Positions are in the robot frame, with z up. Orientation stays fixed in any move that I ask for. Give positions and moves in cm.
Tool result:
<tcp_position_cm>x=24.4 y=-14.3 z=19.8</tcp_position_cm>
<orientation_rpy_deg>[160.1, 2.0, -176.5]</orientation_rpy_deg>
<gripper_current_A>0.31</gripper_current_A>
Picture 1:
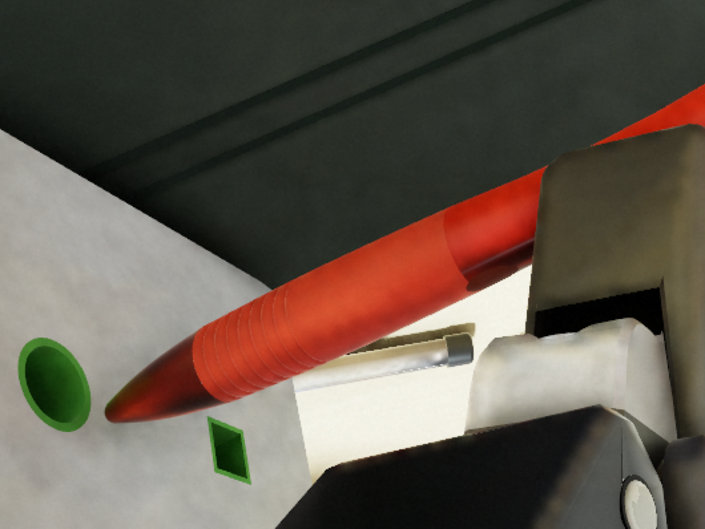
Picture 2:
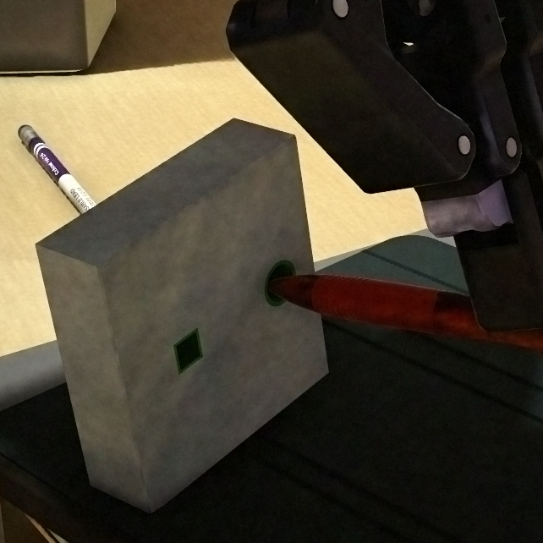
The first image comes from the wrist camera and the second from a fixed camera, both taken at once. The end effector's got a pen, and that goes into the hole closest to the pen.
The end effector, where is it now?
x=24.4 y=-14.3 z=19.8
